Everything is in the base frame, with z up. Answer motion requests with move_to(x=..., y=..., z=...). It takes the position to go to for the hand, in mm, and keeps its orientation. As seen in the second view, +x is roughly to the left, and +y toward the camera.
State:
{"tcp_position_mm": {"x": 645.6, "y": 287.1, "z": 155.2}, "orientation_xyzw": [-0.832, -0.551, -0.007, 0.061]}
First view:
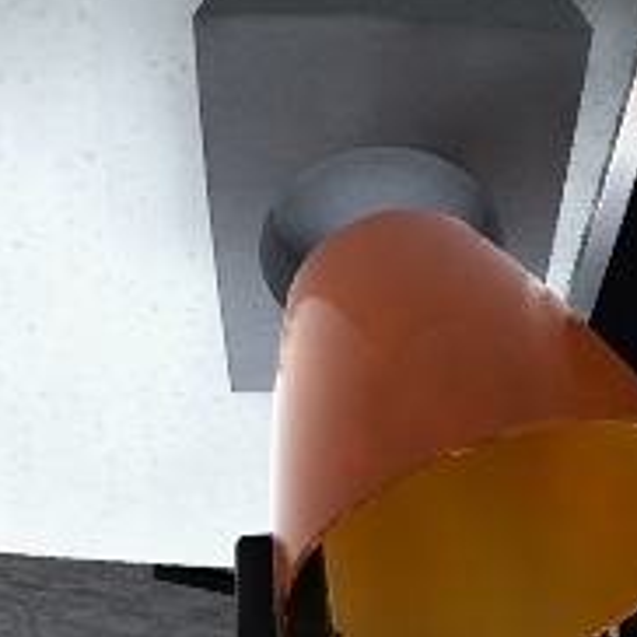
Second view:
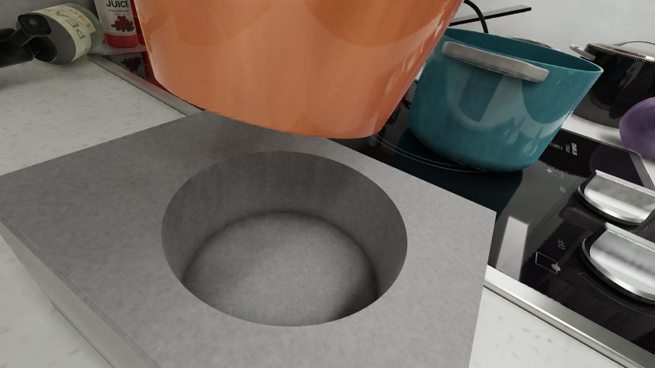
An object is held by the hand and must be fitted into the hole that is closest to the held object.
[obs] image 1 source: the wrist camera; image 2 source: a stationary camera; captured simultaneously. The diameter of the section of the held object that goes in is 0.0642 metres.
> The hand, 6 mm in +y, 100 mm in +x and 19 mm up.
move_to(x=745.6, y=293.1, z=174.2)
